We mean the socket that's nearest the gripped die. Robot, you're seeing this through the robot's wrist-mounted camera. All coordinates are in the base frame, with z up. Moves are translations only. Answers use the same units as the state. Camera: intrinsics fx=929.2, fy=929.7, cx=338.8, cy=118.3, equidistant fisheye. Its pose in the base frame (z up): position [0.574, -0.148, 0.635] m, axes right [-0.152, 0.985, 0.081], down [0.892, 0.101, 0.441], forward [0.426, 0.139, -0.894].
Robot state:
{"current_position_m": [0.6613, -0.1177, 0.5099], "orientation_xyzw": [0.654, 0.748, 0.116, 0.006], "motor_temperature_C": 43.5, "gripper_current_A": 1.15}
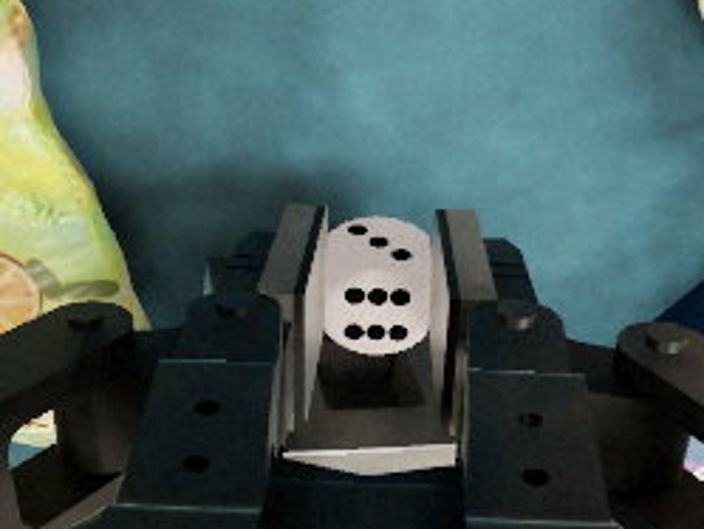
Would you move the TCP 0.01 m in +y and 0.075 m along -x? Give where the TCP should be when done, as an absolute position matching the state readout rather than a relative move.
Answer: [0.5863, -0.1077, 0.5099]

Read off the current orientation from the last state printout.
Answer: [0.654, 0.748, 0.116, 0.006]

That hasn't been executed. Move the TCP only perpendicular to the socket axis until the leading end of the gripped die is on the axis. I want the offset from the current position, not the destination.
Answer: [0.0000, -0.0003, 0.0023]
